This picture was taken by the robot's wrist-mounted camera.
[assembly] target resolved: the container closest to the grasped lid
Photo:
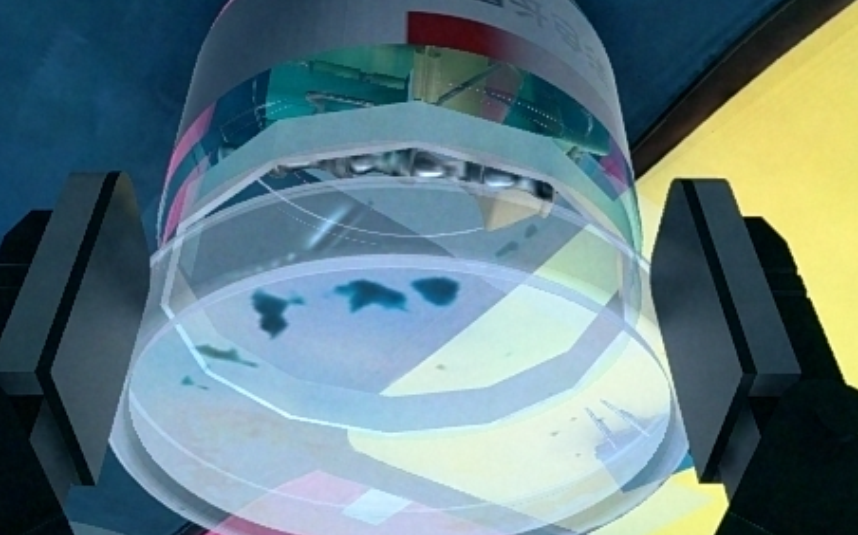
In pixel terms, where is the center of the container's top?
(402, 316)

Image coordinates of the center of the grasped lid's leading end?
(403, 381)

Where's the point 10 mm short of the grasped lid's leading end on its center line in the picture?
(402, 428)

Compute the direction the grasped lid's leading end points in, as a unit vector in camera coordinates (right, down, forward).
[-0.01, -0.75, 0.66]

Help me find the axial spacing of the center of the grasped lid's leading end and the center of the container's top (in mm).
20.2 mm

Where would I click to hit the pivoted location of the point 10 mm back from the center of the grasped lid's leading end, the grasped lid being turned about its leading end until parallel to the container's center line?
(402, 429)

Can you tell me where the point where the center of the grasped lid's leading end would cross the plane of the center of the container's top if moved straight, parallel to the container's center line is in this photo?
(405, 295)

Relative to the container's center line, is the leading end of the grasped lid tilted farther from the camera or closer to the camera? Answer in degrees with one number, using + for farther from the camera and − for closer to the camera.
1

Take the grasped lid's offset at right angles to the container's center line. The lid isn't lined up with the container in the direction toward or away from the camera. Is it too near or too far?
Too near

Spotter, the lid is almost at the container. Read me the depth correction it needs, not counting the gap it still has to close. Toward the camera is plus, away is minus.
-6.9 mm

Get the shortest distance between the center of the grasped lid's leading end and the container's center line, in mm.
6.9 mm
